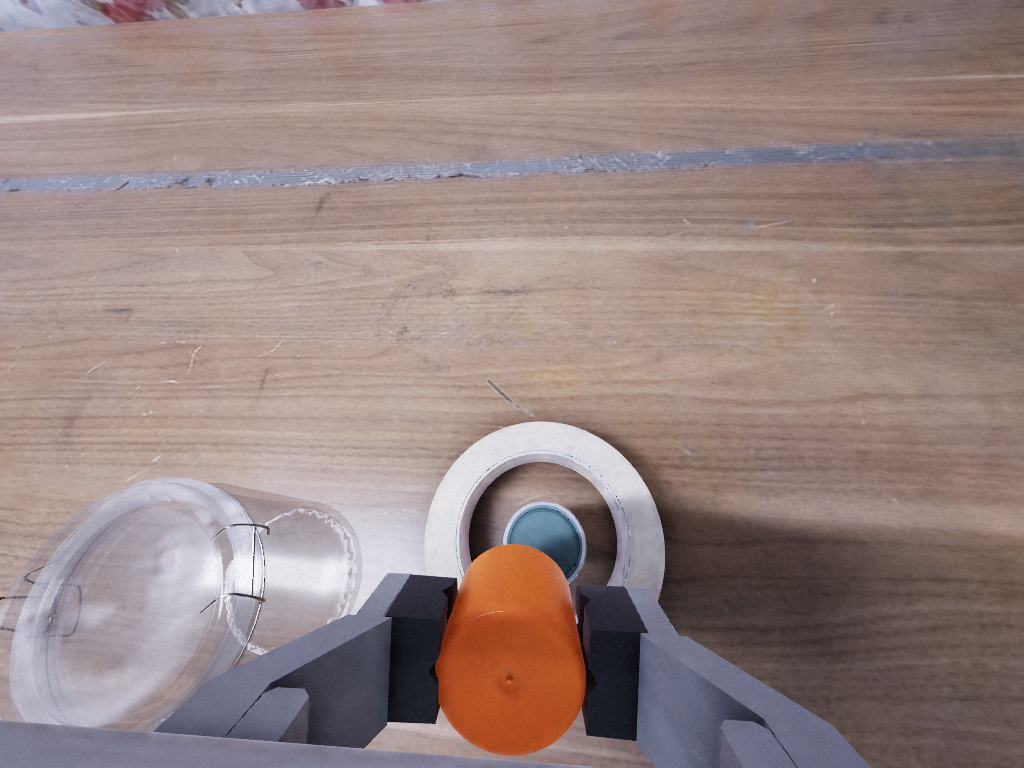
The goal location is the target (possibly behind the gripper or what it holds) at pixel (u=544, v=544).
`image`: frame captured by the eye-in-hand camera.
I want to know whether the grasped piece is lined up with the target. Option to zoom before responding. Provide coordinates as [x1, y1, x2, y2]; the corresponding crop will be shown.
[310, 400, 670, 760]
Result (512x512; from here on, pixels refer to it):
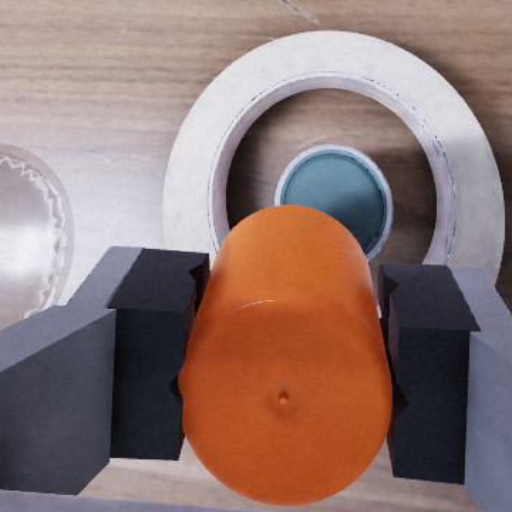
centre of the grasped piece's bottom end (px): (290, 284)
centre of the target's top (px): (333, 205)
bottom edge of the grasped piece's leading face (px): (292, 364)
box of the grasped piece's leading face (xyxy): [211, 204, 370, 364]
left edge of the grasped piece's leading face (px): (211, 284)
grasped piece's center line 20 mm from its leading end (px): (285, 375)
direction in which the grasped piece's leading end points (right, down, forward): [0.04, 0.00, 1.00]
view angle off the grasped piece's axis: 30 degrees
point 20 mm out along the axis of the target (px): (333, 209)
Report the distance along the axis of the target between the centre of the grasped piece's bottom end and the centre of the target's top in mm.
Unclear when looking along the axis: probably 9 to 22 mm. A side view would help.
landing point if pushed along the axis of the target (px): (297, 268)
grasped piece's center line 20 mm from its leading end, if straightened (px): (279, 310)
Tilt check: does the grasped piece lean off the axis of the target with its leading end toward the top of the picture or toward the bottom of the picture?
up
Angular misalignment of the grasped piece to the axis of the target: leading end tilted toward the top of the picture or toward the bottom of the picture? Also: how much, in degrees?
up, 22 degrees
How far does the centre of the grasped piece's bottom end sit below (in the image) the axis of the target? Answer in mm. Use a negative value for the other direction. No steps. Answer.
+11.5
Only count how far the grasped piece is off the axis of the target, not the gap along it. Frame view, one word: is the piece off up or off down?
down
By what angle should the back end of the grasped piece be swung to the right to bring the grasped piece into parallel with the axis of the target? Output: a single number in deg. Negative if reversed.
-2
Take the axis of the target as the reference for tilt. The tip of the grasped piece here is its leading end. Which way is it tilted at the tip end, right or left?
left
